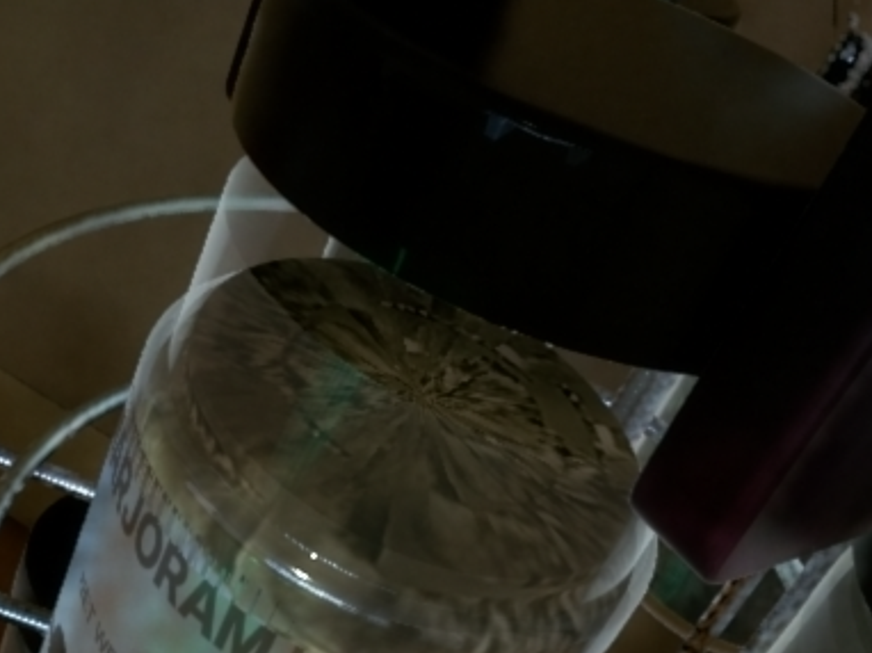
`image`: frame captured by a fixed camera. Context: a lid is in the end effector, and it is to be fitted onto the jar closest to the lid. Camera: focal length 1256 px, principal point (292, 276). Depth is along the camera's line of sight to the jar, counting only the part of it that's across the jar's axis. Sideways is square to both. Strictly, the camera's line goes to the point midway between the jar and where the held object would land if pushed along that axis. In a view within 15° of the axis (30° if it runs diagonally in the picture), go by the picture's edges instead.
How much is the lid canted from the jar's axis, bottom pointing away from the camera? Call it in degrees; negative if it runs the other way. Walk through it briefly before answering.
Bottom at (529, 193)
10 mm back along its center line: (583, 67)
If it were straight, that would be at (590, 71)
The difference has a component of 1.6 px further from the camera
At about 4.19 px/mm, that's 1.6 / 4.19 = 0.4 mm
Its rear end leans asin(0.4 / 10) = 2° that way, so its bottom points nearer to the camera
=> -2

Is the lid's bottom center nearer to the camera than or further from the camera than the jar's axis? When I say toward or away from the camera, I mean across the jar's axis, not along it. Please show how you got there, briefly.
Bottom at (529, 193), jar at (422, 396)
Gap along the axis ≈ 17.7 mm
Pushed straight on, it lands at (436, 379)
Its miss has a component of 21.4 px further from the camera
Scale that way ≈ 6.75 px/mm
Offset = 21.4 / 6.75 = 3.2 mm
=> further

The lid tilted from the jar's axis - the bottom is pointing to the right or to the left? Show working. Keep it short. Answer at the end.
Bottom at (529, 193)
10 mm back along its center line: (583, 67)
If it were straight, that would be at (590, 71)
The difference has a component of 7.6 px to the left
At about 14.68 px/mm, that's 7.6 / 14.68 = 0.5 mm
Its rear end leans asin(0.5 / 10) = 3° that way, so its bottom points to the right
=> right

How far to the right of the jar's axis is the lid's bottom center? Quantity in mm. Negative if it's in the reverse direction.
0.4

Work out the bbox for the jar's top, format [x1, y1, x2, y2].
[192, 257, 644, 581]

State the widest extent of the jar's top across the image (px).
486 px

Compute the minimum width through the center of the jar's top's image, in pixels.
261 px

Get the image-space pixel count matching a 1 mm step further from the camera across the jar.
6.9

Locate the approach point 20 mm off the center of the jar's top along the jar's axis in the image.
(529, 178)

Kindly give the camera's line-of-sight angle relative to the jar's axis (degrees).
58°
